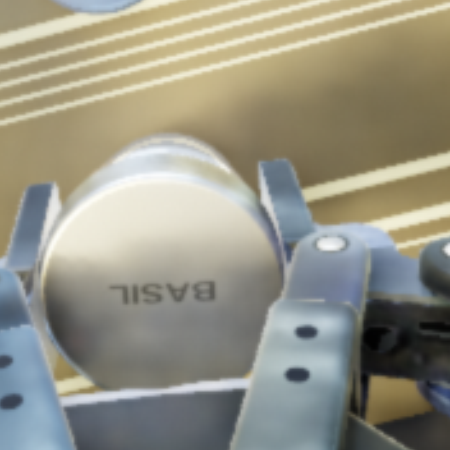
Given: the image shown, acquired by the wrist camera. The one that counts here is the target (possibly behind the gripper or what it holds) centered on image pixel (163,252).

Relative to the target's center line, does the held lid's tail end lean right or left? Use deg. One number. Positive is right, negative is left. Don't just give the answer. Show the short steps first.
Leading end at [163, 265]
10 mm back along its center line: [162, 287]
If it were straight, that would be at [162, 276]
The difference has a component of 0.2 px right
At about 5.61 px/mm, that's 0.2 / 5.61 = 0.0 mm
Its tail end leans asin(0.0 / 10) = 0° that way
So: 0

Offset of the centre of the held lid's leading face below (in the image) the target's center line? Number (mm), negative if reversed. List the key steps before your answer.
Leading end at [163, 265], target at [163, 252]
Gap along the axis ≈ 14.3 mm
Pushed straight on, it lands at [164, 252]
Its miss has a component of 0.0 px down in the image
Scale that way ≈ 4.81 px/mm
Offset = 0.0 / 4.81 = 0.0 mm
So: 0.0

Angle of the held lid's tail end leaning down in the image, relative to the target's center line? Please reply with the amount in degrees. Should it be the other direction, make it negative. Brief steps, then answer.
Leading end at [163, 265]
10 mm back along its center line: [162, 287]
If it were straight, that would be at [162, 276]
The difference has a component of 11.4 px down in the image
At about 5.51 px/mm, that's 11.4 / 5.51 = 2.1 mm
Its tail end leans asin(2.1 / 10) = 12° that way, so its leading end points up in the image
So: 12

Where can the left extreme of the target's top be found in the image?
[61, 252]

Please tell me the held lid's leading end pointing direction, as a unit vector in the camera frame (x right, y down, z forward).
[0.03, -0.35, 0.94]

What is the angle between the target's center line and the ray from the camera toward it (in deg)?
10

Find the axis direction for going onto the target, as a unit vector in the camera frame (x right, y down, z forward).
[0.03, -0.14, 0.99]

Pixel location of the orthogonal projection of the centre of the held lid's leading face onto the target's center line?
[162, 265]
